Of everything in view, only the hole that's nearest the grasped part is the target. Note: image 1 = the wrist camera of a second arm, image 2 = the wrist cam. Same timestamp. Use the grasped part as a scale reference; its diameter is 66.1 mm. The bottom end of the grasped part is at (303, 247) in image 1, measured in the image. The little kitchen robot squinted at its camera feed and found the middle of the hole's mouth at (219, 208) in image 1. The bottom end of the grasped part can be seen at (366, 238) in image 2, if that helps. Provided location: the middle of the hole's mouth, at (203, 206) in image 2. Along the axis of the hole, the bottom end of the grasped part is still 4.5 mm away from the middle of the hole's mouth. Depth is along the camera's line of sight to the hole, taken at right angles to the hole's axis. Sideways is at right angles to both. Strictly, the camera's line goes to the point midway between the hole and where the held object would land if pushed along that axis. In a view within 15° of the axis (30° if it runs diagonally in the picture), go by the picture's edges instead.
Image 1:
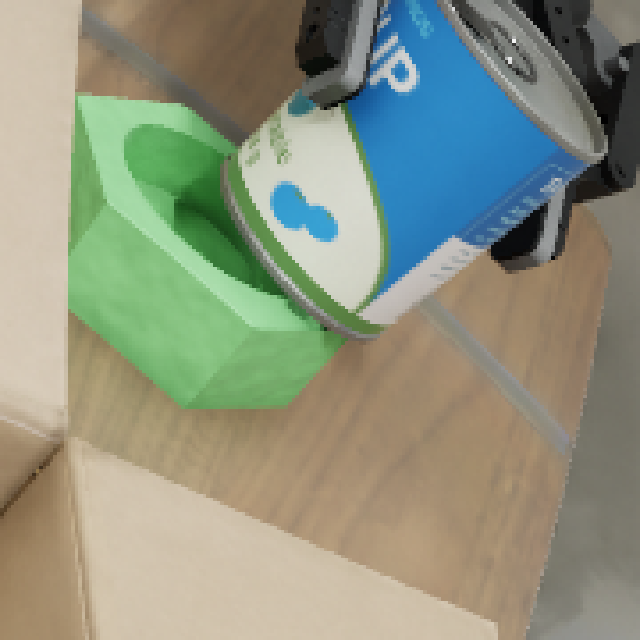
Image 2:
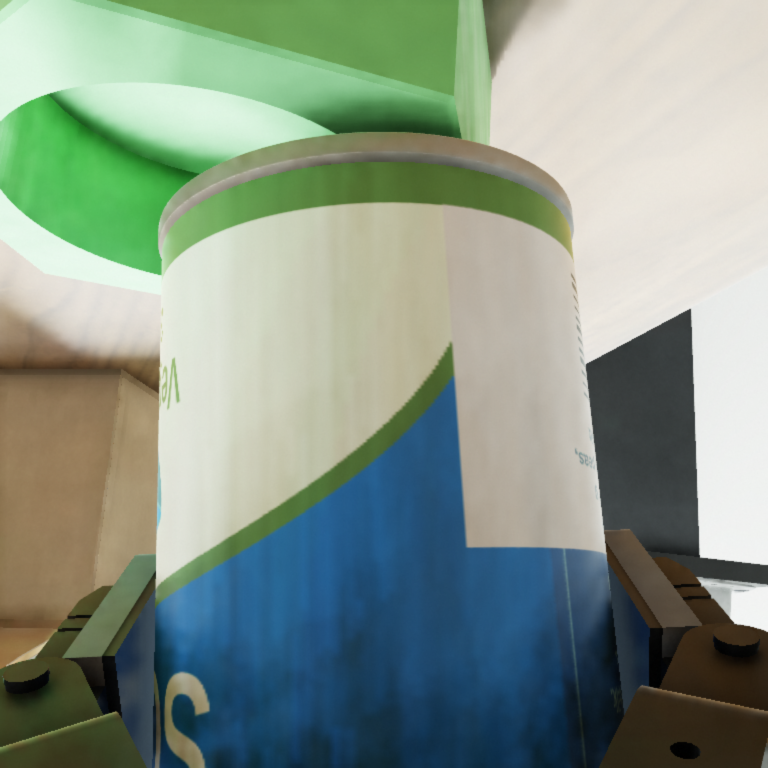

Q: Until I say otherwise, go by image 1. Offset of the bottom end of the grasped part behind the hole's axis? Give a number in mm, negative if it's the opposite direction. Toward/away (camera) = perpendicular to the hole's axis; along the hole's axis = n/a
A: 11.1
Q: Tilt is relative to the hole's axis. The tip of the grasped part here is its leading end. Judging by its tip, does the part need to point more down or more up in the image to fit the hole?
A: down
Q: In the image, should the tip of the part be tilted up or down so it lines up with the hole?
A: down
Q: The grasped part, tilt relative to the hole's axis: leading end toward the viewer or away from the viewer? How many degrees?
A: 1 deg toward
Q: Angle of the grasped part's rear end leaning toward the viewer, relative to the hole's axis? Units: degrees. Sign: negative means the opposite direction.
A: -1
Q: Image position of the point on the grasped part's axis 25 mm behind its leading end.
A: (354, 201)
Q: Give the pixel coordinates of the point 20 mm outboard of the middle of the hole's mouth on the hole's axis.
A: (253, 164)
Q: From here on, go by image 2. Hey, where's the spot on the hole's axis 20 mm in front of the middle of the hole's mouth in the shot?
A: (187, 318)
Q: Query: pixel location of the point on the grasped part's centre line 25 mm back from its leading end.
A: (373, 386)
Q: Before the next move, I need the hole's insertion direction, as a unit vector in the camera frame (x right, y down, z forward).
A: [0.07, -0.95, 0.29]
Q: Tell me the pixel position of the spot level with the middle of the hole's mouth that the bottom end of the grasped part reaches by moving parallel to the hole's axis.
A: (368, 214)
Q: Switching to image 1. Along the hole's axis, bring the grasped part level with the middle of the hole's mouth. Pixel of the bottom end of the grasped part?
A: (295, 256)
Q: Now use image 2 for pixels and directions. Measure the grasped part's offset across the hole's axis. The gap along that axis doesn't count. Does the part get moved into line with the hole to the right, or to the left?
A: left
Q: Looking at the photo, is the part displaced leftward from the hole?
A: No
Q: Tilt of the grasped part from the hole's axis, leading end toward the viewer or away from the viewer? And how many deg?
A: 1 deg toward
